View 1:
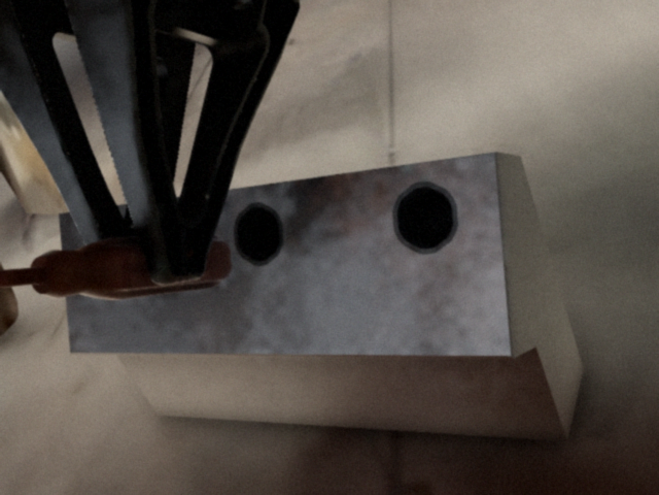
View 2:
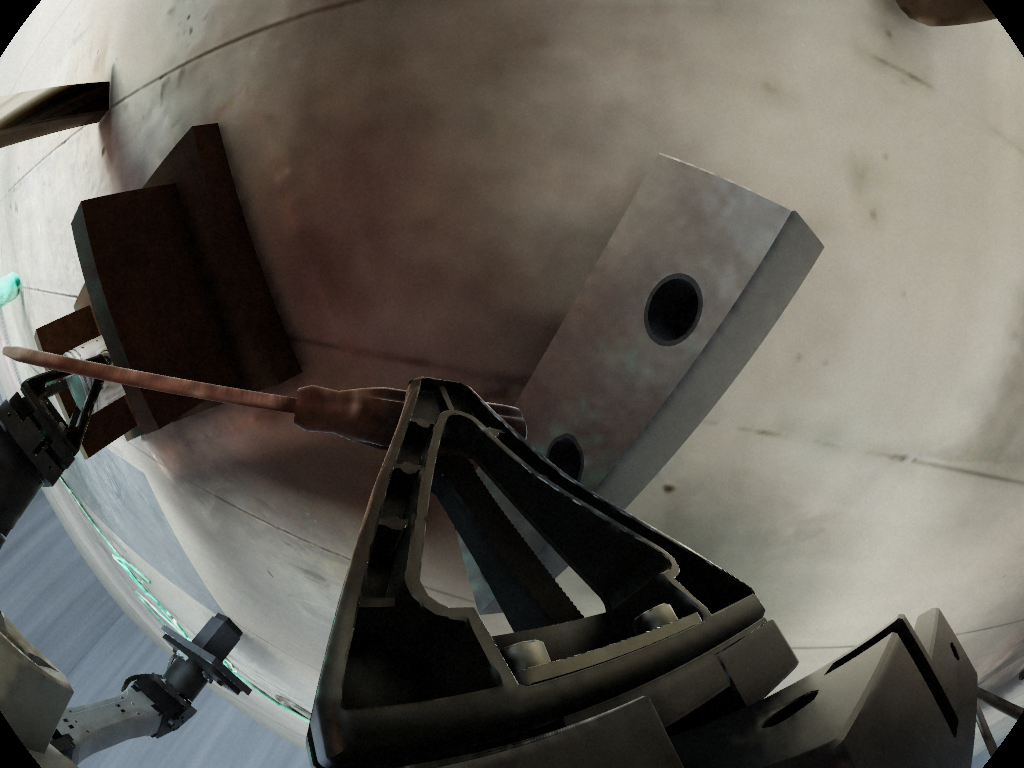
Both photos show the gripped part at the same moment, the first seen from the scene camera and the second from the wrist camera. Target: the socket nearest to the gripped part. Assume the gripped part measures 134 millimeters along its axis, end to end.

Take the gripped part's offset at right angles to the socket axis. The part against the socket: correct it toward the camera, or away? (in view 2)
toward the camera

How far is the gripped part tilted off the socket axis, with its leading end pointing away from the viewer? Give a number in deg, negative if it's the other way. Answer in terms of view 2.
-1

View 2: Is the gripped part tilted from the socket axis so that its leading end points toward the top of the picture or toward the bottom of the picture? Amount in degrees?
1 degree up

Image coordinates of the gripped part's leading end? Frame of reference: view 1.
(216, 259)

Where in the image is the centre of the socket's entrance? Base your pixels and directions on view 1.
(258, 234)

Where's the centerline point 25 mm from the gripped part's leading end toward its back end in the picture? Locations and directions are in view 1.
(148, 265)

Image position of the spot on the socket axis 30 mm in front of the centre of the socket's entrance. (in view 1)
(183, 237)

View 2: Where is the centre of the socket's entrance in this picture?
(562, 465)

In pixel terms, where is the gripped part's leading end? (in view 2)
(517, 434)

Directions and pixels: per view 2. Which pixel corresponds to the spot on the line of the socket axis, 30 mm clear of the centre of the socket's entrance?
(461, 456)

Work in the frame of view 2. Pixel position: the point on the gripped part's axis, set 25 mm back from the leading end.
(425, 424)

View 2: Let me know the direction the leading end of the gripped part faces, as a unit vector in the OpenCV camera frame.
[0.86, 0.15, 0.48]

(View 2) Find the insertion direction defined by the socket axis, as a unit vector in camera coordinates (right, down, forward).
[0.85, 0.17, 0.49]

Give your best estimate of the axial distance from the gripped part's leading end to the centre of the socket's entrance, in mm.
14.2

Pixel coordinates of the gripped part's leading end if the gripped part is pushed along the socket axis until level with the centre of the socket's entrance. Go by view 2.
(561, 440)

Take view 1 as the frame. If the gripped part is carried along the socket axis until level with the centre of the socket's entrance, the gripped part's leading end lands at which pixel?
(249, 256)

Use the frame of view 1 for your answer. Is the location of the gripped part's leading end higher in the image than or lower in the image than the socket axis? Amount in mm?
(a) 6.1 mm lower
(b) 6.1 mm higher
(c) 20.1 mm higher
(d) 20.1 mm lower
a

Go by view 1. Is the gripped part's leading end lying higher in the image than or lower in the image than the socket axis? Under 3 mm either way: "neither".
Lower
